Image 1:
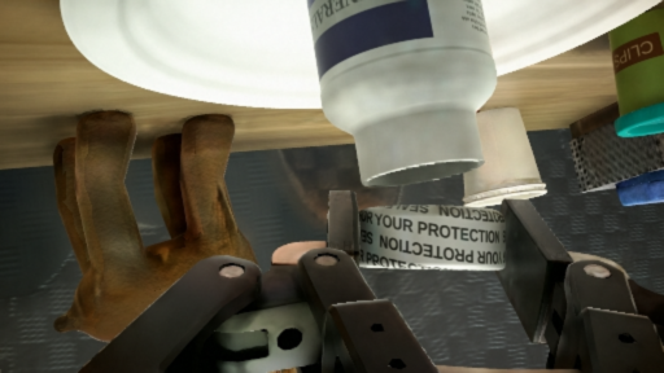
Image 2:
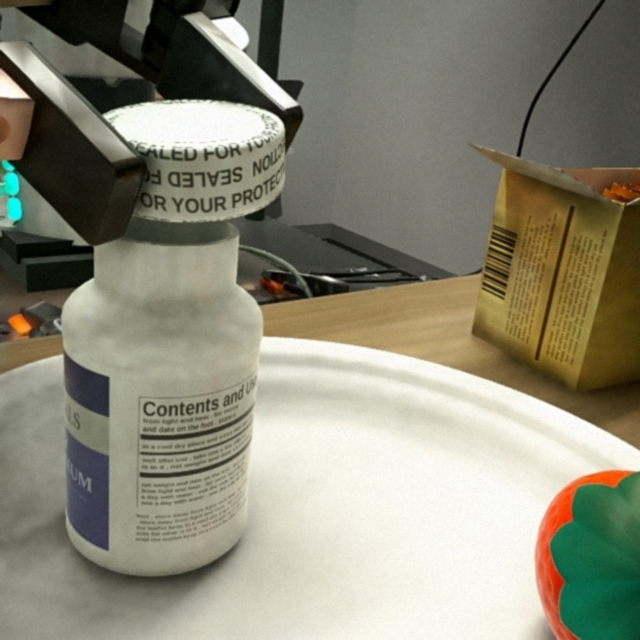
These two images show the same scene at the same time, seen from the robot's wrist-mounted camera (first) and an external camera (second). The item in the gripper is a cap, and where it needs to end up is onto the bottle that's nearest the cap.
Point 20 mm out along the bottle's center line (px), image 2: (171, 135)
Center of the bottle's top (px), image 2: (168, 226)
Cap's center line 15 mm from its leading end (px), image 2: (189, 122)
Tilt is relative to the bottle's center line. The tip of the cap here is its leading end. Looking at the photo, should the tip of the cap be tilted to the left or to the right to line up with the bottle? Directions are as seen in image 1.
To the left.
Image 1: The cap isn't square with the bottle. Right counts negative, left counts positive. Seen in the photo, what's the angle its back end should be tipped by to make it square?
-9.9°
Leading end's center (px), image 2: (193, 191)
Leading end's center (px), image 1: (428, 211)
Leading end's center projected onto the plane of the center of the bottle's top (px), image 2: (191, 231)
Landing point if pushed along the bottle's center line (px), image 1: (422, 177)
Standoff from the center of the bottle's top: 9.1 mm
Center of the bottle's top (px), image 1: (422, 174)
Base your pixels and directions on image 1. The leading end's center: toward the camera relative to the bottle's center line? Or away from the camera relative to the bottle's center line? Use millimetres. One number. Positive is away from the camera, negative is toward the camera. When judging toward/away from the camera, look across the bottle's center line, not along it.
6.4
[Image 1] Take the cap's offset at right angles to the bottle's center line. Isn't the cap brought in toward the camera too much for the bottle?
No
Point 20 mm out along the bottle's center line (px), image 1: (435, 250)
